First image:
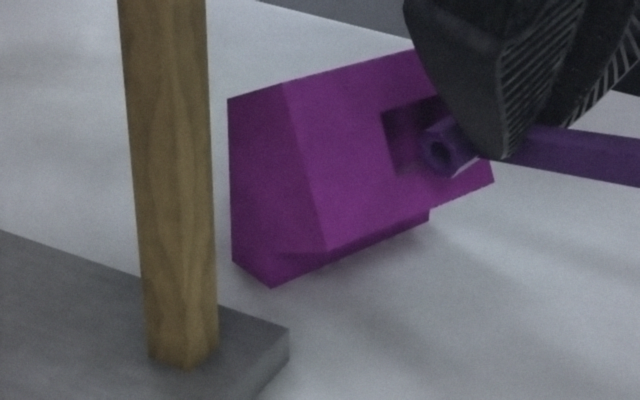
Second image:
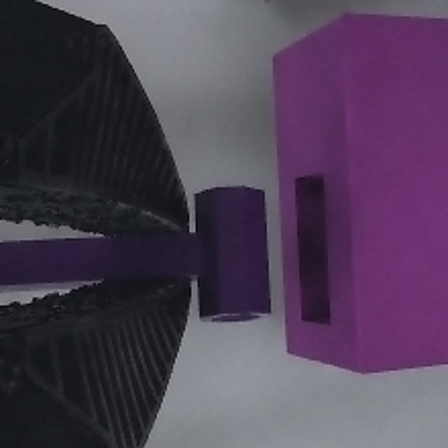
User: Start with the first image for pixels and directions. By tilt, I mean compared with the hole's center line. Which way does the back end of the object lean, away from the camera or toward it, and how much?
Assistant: Away from the camera, 2 degrees.

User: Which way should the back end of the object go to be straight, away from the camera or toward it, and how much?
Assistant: Toward the camera, 2 degrees.

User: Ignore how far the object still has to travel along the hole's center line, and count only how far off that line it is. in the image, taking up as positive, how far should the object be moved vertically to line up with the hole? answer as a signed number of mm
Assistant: +1.0 mm

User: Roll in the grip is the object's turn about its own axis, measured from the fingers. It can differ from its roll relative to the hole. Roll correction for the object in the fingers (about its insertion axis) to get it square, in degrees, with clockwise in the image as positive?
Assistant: 11°

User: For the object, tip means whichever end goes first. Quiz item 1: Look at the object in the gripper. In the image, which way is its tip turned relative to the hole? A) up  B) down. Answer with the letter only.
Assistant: A

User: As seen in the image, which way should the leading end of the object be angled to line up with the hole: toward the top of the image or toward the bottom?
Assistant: bottom

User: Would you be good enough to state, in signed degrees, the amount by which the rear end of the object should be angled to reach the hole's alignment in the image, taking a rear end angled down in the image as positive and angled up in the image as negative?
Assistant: -14°

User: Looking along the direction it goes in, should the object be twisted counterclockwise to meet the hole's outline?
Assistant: No.

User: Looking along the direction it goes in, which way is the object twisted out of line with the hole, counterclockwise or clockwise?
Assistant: It's twisted 11° counterclockwise out of line.

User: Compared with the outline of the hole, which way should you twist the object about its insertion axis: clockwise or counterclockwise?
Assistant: Twist it clockwise.
